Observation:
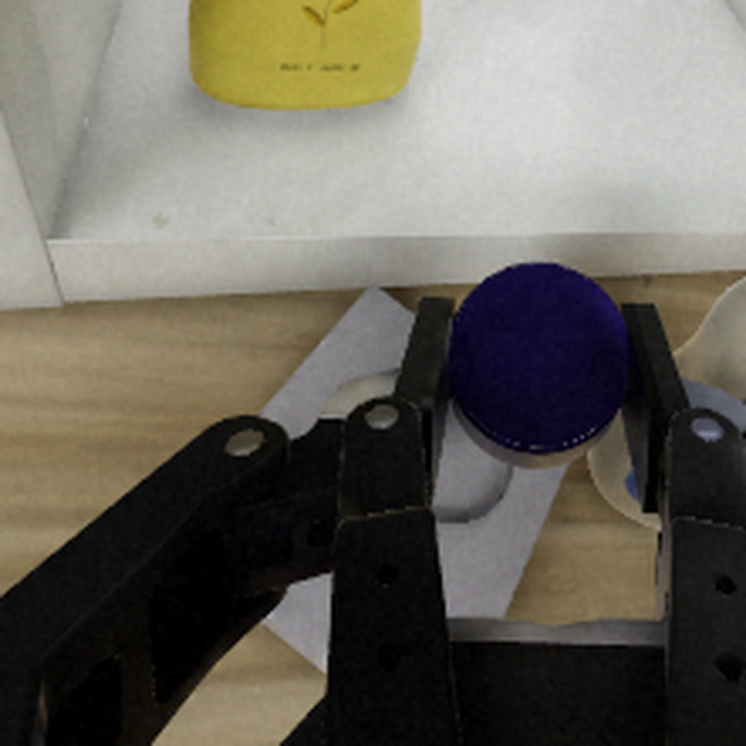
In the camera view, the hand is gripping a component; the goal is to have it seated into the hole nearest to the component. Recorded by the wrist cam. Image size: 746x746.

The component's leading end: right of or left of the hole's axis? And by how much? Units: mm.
2 mm left
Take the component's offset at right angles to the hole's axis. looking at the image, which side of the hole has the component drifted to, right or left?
left
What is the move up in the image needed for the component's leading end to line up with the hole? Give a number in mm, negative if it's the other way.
7
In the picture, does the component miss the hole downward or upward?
It misses downward in the picture.
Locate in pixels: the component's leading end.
[536, 368]
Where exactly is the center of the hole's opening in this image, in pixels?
[455, 448]
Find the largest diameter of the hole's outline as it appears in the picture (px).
142
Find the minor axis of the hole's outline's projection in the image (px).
125
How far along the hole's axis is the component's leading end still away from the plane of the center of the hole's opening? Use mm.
Can't tell exactly at this size: roughly 76 to 100 mm. A closer look would help.
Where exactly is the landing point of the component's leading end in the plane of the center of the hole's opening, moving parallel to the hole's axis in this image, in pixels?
[446, 473]
